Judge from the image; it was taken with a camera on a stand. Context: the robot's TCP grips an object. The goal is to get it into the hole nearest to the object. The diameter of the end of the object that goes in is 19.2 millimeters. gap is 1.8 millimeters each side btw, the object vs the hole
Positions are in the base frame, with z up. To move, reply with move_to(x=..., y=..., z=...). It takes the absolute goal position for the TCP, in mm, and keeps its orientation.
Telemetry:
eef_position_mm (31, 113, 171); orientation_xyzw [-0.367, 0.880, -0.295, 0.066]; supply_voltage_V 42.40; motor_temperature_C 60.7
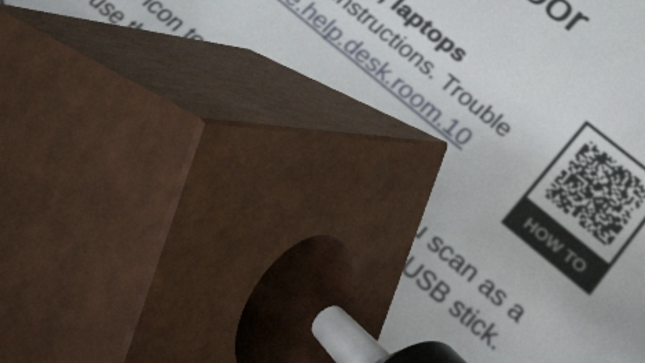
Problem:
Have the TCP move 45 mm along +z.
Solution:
move_to(x=31, y=113, z=216)
